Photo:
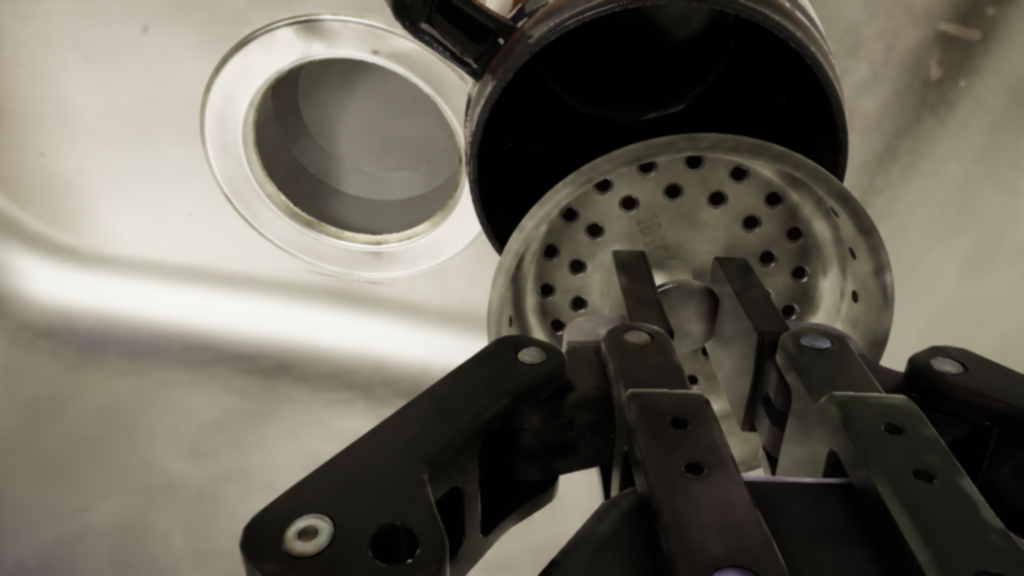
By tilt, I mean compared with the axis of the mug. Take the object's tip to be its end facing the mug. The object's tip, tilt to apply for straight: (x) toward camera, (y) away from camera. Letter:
x
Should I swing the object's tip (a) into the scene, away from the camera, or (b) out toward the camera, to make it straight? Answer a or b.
b
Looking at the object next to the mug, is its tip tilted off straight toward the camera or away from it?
Its tip is tilted off away from the camera.
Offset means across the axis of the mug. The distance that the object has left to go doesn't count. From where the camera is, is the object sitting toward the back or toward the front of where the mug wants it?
back
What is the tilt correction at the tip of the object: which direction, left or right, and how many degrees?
Right, 3°
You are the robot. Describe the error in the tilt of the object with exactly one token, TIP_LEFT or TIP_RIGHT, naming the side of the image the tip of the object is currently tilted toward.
TIP_LEFT
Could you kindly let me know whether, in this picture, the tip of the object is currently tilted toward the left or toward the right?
The tip is tilted toward the left.
